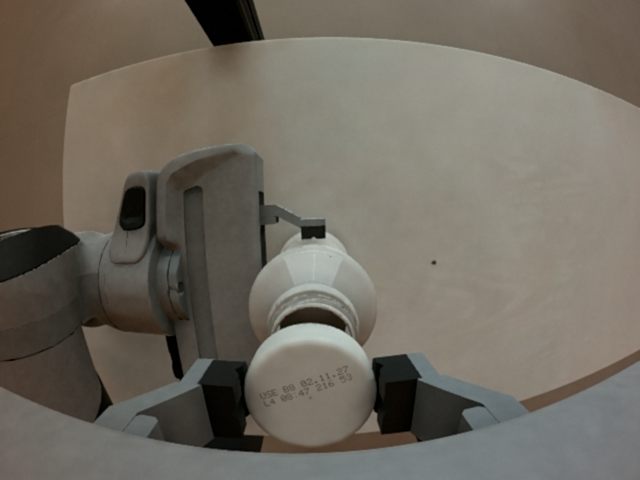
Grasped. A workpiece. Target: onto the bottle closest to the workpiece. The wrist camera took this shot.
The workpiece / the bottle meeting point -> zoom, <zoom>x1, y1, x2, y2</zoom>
<zoom>240, 260, 420, 440</zoom>
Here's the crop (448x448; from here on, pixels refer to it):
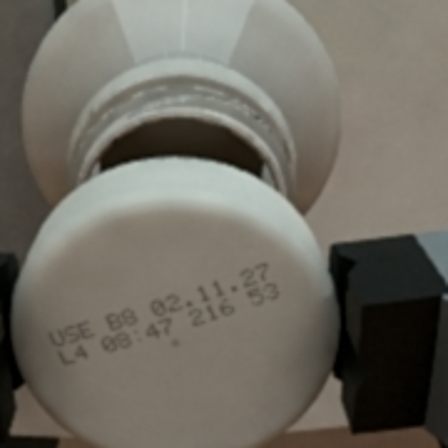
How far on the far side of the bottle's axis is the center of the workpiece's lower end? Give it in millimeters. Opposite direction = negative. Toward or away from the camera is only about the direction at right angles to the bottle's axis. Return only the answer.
1.9
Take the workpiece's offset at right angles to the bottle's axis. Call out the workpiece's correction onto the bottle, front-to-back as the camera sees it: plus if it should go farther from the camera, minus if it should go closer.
-1.9 mm
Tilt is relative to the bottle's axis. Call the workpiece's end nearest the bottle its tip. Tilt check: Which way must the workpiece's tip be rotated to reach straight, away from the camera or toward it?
The tip must be rotated 6° toward the camera.
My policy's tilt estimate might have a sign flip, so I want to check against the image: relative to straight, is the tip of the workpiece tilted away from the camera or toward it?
The tip is tilted away from the camera.
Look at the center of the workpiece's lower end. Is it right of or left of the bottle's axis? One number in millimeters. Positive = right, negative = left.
-0.5
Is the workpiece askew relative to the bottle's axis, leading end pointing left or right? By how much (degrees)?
0°
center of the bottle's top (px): [180, 209]
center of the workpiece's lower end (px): [175, 298]
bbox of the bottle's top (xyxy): [75, 109, 287, 298]
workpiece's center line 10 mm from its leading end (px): [175, 334]
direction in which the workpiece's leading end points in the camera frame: [-0.02, 0.00, 1.00]
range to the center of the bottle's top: 11.9 cm
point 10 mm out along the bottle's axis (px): [180, 239]
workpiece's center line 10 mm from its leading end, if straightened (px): [174, 341]
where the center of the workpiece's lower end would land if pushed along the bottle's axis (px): [177, 220]
